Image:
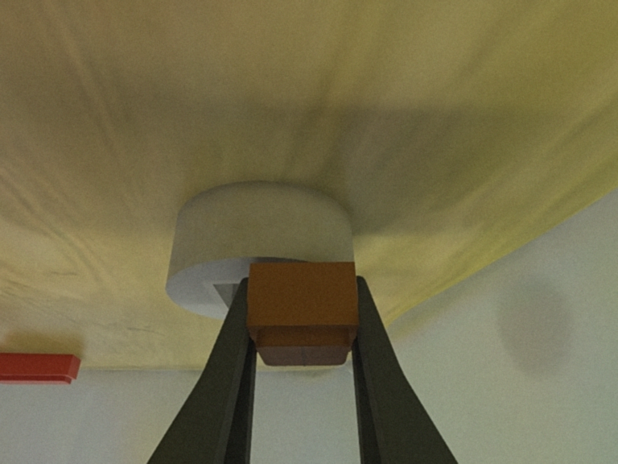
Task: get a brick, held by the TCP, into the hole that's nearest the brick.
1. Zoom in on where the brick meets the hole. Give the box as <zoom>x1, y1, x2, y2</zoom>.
<zoom>120, 70, 490, 440</zoom>
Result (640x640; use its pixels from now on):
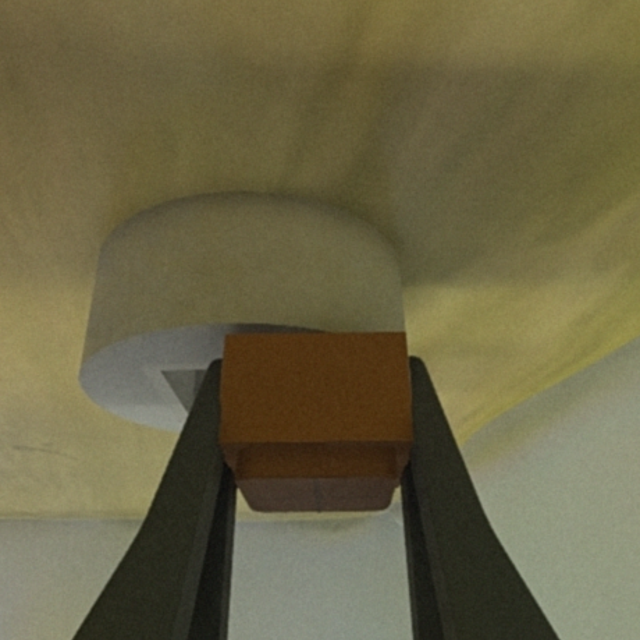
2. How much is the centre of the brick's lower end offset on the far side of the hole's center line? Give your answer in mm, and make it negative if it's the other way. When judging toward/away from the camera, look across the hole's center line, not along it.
-22.7
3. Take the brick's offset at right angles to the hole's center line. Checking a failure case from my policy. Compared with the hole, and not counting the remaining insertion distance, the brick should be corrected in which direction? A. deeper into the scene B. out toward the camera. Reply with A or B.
A
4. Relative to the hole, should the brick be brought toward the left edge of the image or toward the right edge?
It should be brought toward the left edge.
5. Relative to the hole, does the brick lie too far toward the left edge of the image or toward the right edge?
It lies too far toward the right edge.
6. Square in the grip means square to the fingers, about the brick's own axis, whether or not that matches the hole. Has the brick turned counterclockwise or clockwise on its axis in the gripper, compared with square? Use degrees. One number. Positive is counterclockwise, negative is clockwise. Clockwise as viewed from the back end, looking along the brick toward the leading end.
0.5
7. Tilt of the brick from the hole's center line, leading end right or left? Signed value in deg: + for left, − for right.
-1.3
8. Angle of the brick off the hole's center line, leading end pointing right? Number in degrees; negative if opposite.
1.3
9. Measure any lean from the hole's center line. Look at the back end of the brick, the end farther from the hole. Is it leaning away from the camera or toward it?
Toward it
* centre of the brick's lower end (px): [317, 369]
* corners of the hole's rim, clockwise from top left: [159, 370], [319, 365], [322, 414], [191, 418]
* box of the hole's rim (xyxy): [159, 365, 322, 418]
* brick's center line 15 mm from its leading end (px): [317, 445]
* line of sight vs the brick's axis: 66.8°
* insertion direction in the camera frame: [-0.03, -0.87, 0.49]
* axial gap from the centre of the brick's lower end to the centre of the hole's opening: 2.7 mm
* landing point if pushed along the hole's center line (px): [317, 356]
